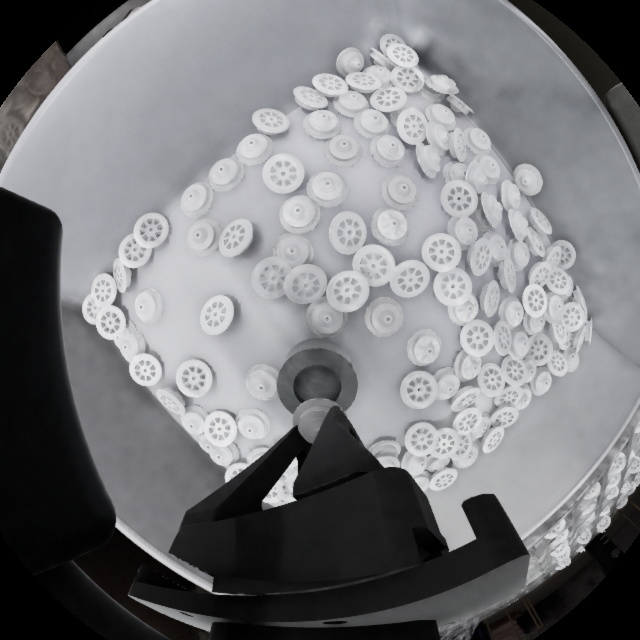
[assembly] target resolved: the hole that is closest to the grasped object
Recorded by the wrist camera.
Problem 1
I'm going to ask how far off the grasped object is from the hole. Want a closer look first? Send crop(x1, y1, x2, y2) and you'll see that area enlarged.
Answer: crop(250, 340, 370, 460)
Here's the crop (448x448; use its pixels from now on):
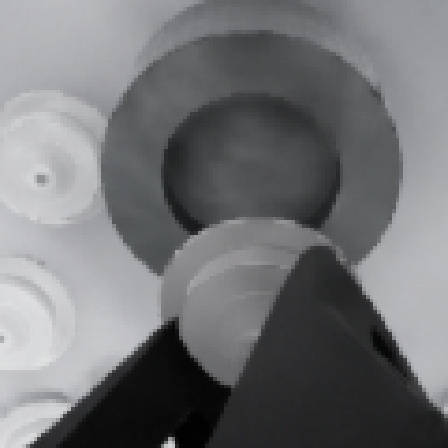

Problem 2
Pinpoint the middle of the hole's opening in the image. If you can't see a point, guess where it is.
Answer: [251, 177]

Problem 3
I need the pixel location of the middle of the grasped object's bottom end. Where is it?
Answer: [261, 302]

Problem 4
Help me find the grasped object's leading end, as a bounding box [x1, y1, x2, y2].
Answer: [159, 213, 363, 382]

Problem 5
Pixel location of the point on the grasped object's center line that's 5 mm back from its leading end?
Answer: [259, 321]

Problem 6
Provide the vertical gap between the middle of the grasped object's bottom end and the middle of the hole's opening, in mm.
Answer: 30.1

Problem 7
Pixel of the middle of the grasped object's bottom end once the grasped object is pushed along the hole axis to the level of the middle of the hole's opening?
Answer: [260, 211]

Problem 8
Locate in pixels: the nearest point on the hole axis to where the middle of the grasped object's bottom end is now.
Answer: [250, 263]

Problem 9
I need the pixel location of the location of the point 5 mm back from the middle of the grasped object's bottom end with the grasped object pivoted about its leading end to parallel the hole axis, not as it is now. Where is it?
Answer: [261, 320]

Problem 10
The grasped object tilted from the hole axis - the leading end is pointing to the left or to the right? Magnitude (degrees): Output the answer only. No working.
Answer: 3° right

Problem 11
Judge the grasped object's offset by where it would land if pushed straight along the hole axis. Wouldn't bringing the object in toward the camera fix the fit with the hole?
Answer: Yes

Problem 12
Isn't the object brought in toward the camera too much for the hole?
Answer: No
